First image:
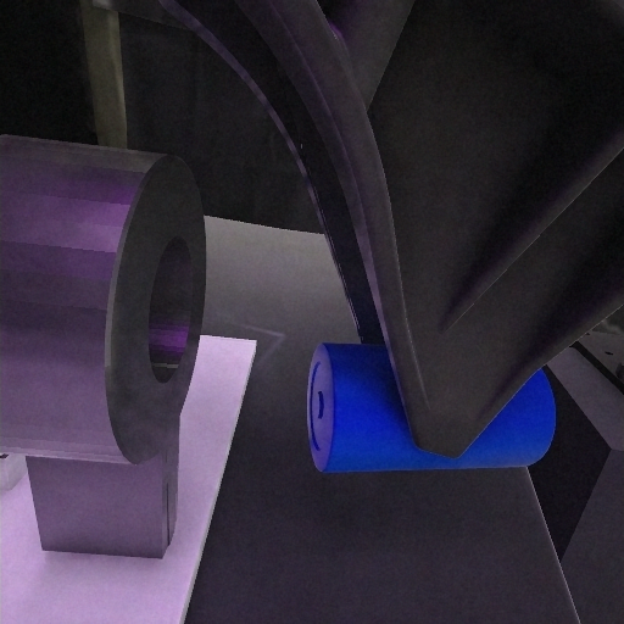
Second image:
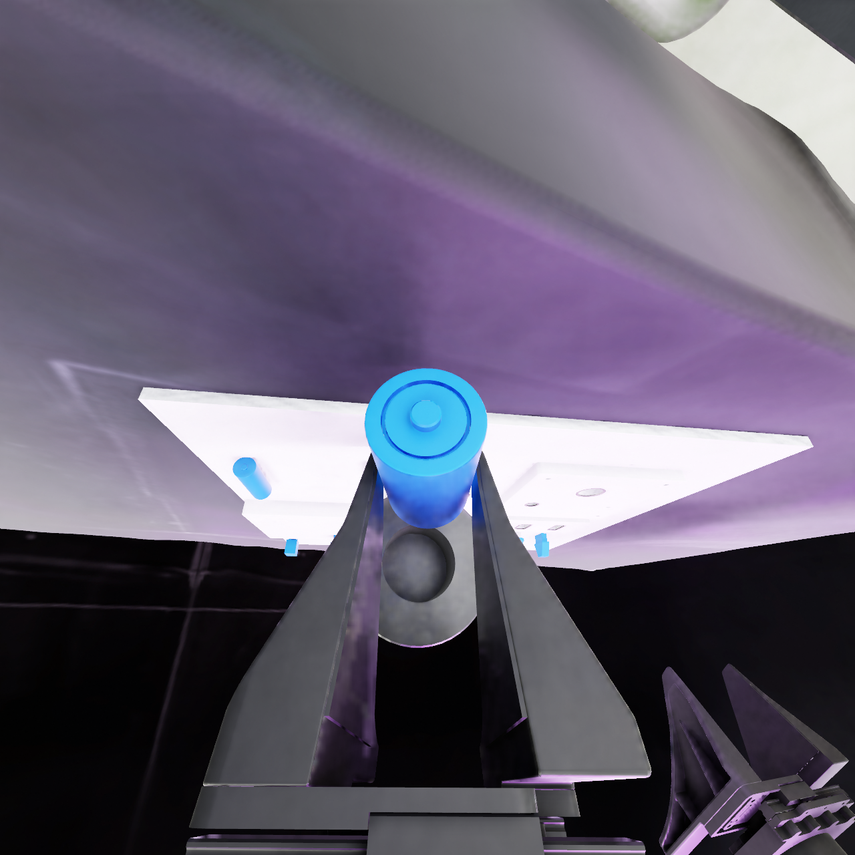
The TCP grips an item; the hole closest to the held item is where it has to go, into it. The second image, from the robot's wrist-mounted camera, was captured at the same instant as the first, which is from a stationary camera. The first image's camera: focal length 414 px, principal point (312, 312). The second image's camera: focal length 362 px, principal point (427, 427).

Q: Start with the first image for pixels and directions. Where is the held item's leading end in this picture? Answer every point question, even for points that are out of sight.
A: (316, 405)

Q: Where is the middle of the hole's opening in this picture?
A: (174, 309)

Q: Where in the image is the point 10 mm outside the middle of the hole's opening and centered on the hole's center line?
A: (216, 314)

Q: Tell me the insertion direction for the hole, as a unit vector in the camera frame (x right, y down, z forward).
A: [-0.99, -0.10, -0.05]

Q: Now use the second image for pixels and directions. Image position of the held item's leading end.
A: (428, 488)

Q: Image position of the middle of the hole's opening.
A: (419, 561)

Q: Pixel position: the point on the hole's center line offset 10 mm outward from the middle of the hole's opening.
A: (421, 558)

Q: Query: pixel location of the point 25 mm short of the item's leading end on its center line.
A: (427, 464)

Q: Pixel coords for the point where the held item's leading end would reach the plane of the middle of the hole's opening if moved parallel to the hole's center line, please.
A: (417, 511)

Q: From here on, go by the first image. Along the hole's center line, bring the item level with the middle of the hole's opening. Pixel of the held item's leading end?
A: (175, 392)

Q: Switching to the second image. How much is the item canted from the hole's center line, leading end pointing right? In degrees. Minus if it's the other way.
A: 9

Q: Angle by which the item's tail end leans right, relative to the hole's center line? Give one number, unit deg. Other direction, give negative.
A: -9

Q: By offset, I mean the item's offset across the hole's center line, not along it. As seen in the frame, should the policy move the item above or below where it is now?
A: Below

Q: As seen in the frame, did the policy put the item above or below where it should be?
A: Above

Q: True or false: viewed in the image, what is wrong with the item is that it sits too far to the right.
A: False

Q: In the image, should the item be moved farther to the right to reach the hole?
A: Yes
